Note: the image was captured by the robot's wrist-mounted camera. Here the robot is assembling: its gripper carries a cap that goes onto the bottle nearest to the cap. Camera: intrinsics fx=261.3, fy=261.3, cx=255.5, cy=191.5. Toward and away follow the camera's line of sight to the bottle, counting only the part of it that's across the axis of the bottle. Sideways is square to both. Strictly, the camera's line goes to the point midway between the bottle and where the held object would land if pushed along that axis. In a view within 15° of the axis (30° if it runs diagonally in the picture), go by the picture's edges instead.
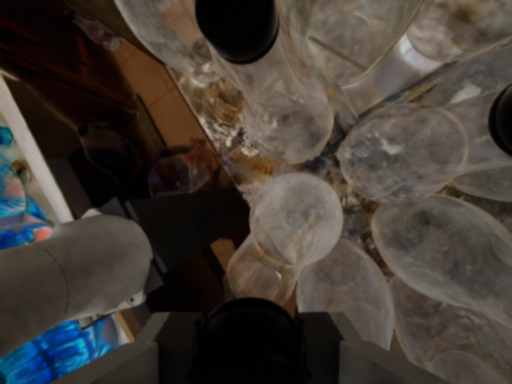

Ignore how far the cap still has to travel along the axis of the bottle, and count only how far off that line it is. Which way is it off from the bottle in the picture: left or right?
Right
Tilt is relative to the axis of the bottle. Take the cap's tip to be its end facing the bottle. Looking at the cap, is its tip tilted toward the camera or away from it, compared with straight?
toward
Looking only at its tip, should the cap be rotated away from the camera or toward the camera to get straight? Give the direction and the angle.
Away from the camera, 8°
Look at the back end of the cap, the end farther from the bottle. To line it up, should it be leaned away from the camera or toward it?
Toward it
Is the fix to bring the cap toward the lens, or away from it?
Toward the lens, 5.3 mm.
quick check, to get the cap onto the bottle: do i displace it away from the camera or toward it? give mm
toward the camera, 5.3 mm
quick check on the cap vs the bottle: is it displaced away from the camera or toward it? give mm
away from the camera, 5.3 mm
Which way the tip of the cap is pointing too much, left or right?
It points too much to the left.
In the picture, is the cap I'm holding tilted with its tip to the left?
Yes
